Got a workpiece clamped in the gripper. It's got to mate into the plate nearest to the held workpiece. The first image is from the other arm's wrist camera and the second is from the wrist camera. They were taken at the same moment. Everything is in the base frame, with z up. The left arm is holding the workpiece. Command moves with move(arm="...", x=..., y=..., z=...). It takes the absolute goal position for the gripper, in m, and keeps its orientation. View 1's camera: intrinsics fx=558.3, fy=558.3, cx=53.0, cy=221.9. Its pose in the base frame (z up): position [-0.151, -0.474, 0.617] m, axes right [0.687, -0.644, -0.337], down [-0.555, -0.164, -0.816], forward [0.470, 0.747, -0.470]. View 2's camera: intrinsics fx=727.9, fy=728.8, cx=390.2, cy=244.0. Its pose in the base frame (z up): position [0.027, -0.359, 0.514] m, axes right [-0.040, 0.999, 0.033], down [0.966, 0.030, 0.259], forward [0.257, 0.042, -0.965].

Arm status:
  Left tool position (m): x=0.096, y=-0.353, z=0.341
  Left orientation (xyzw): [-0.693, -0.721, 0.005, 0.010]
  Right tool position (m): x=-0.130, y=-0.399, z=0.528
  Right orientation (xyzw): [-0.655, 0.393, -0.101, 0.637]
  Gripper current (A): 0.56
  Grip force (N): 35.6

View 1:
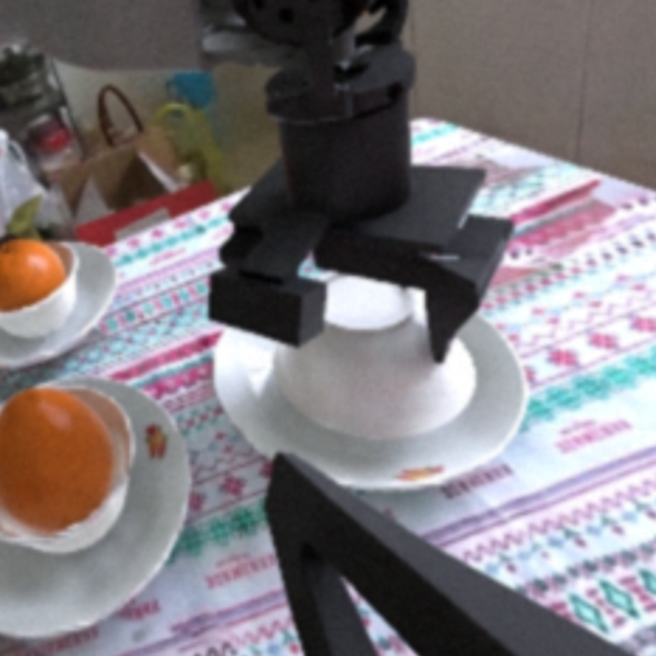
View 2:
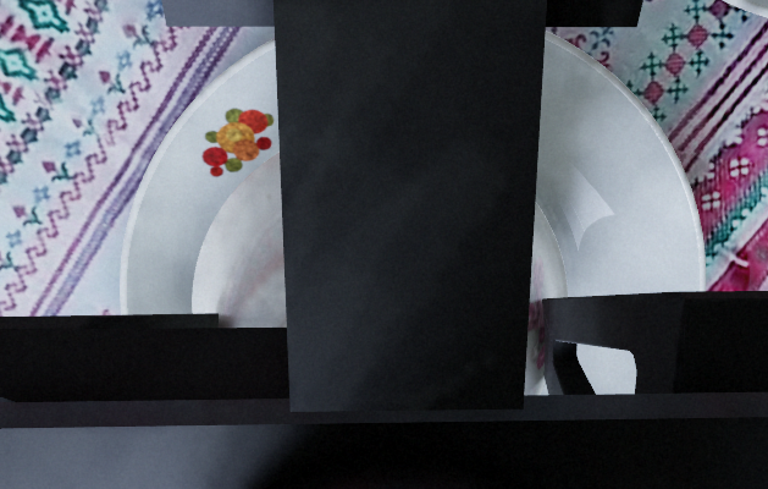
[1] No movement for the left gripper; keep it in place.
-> move(arm="left", x=0.096, y=-0.353, z=0.341)

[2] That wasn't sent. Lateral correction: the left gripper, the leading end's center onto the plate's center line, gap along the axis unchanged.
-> move(arm="left", x=0.097, y=-0.342, z=0.341)
